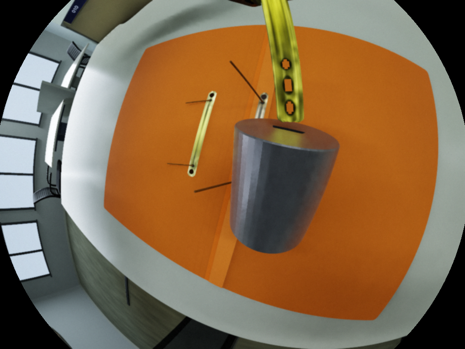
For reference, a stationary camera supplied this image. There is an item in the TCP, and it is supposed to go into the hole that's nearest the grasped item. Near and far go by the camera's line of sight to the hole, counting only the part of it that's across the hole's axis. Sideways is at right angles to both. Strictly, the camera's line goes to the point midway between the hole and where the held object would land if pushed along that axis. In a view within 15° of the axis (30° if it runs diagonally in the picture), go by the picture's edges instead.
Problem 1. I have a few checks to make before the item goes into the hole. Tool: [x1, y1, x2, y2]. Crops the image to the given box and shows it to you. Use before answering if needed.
[220, 10, 380, 170]
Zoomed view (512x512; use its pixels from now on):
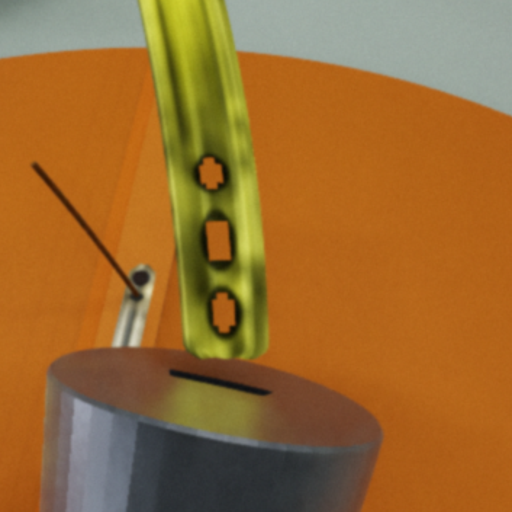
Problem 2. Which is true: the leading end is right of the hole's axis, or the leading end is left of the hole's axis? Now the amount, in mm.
right, 0.4 mm
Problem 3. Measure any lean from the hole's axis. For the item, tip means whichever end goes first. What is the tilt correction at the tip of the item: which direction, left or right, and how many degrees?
Left, 11°
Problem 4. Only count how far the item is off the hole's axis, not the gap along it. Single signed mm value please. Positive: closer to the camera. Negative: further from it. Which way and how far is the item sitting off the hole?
-2.1
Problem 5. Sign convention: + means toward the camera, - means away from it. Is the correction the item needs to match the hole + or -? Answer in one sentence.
The correction is +.
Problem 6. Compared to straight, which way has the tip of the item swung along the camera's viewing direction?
Toward the camera
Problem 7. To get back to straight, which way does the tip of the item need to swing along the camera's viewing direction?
Away from the camera
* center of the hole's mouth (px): (218,382)
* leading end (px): (225,358)
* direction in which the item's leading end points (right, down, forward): [0.12, 0.90, 0.42]
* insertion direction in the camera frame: [-0.05, 0.86, 0.50]
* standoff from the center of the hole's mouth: 3.5 mm
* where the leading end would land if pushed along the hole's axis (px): (222,380)
